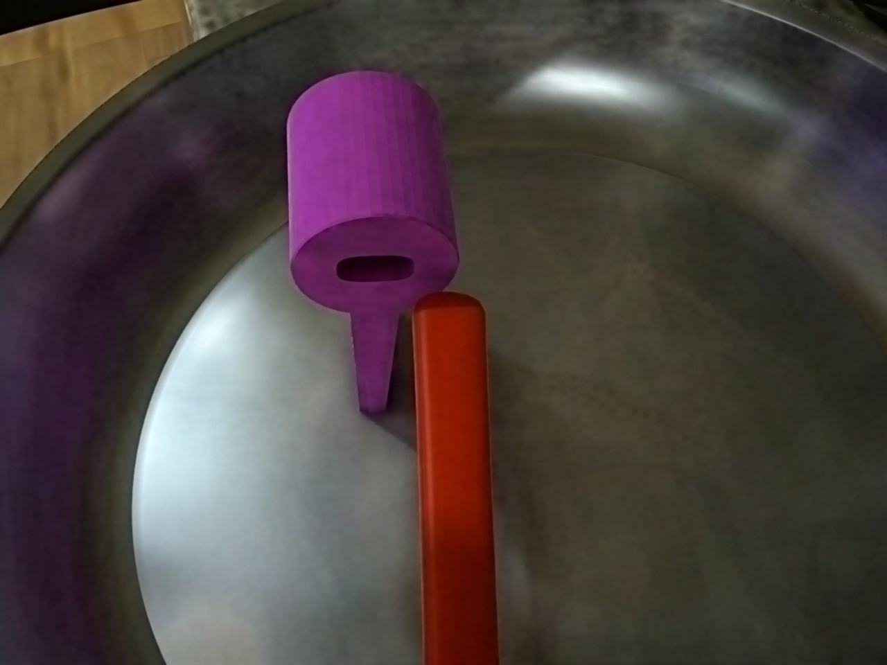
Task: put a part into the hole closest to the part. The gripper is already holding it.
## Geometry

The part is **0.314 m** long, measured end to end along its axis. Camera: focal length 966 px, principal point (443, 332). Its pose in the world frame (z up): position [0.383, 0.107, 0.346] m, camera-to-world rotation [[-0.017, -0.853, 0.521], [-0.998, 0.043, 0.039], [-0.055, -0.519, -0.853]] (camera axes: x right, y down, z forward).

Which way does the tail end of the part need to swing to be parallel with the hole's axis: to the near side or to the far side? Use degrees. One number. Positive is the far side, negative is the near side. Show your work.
If it were straight, the part would be seen about 56° from end-on
It's seen about 52° from end-on
Its tail end leans 56 - 52 = 4° to the near side, so its leading end points to the far side
Final answer: 4

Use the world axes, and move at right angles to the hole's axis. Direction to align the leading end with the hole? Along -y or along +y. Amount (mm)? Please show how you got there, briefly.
Move right ≈ -16.0 mm, along [0.09, -1.00, -0.02]
Move to the far side ≈ -3.8 mm, along [0.00, 0.02, -1.00]
y: -16.0 × -1.0 + -3.8 × 0.02 = 15.9 mm
Final answer: +y, 15.9 mm

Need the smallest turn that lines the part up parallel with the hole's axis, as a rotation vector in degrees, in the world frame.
[0, -4, 4]

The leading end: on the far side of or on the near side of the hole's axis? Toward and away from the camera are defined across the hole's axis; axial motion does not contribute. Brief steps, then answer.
Leading end at (448, 296), hole at (375, 269)
Gap along the axis ≈ 7.2 mm
Pushed straight in, it lands at (445, 271)
Its miss has a component of 9.4 px to the far side
Scale that way ≈ 2.49 px/mm
Offset = 9.4 / 2.49 = 3.8 mm
Final answer: Far side

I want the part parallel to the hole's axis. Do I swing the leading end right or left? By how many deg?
Left, 4 degrees

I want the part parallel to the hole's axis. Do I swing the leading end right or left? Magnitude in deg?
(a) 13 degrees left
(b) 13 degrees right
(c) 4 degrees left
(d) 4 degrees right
c

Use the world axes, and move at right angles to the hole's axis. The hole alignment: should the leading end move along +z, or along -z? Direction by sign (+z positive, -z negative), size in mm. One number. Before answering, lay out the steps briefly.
Move right ≈ -16.0 mm, along [0.09, -1.00, -0.02]
Move to the far side ≈ -3.8 mm, along [0.00, 0.02, -1.00]
z: -16.0 × -0.02 + -3.8 × -1.0 = 4.1 mm
Final answer: 4.1

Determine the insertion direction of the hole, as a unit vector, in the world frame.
[1.00, 0.09, 0.00]

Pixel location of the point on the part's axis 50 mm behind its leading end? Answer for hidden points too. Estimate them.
(455, 493)

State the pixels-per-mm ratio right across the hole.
4.3

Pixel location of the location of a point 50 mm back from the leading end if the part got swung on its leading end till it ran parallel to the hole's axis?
(473, 499)
